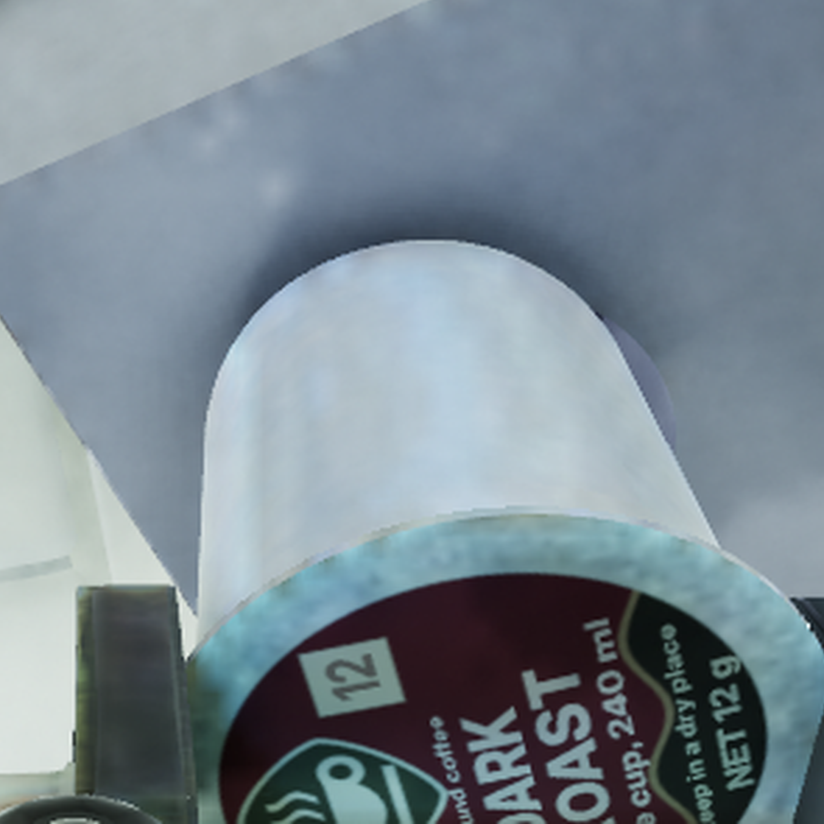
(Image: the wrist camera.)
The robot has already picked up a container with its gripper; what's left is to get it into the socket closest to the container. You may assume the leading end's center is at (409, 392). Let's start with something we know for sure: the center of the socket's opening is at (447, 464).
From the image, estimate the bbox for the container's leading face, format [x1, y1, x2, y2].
[216, 230, 603, 536]
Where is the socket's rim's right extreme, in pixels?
(674, 418)
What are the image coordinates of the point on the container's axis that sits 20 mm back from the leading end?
(440, 538)
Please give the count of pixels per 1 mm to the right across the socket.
10.6
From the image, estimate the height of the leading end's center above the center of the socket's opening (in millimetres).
1.8 mm
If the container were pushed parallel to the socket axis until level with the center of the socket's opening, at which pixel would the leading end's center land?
(406, 380)
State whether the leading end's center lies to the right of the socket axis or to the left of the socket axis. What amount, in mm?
left, 2.0 mm
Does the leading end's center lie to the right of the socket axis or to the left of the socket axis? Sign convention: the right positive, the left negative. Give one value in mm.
-2.0
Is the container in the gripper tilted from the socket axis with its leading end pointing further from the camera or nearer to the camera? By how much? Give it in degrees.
further, 1°
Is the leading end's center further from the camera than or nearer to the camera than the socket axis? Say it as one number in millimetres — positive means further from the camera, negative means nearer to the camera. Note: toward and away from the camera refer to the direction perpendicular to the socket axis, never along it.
-11.2
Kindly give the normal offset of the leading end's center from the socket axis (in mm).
11.4 mm
